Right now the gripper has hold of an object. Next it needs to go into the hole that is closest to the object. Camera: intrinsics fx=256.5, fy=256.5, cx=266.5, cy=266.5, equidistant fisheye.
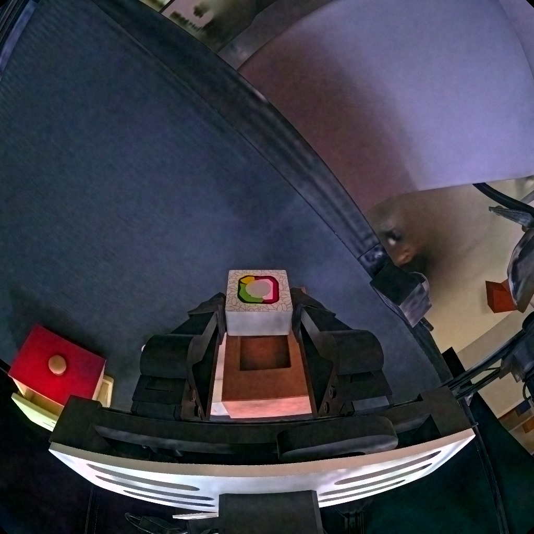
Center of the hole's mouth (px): (263, 347)
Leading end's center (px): (257, 313)
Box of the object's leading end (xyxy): [227, 294, 289, 336]
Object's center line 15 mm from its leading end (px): (258, 296)
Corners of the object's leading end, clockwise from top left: (230, 294), (283, 294), (289, 335), (227, 336)
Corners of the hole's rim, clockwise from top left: (238, 329), (286, 325), (291, 367), (236, 371)
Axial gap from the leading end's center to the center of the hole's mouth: 33.6 mm
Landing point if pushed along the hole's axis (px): (262, 344)
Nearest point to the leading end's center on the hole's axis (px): (258, 317)
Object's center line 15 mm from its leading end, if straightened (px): (255, 297)
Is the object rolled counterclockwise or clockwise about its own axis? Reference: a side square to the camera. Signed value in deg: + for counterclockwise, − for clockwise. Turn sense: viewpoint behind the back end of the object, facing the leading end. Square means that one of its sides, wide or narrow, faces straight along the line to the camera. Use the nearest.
2
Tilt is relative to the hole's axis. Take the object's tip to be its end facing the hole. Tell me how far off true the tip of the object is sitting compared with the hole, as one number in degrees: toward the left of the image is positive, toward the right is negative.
7°
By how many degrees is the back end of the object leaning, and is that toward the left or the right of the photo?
7°, toward the right.
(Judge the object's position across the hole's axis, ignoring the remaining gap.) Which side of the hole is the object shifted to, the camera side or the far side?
The far side, 3.0 mm.
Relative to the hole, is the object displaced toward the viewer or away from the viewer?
Away from the viewer
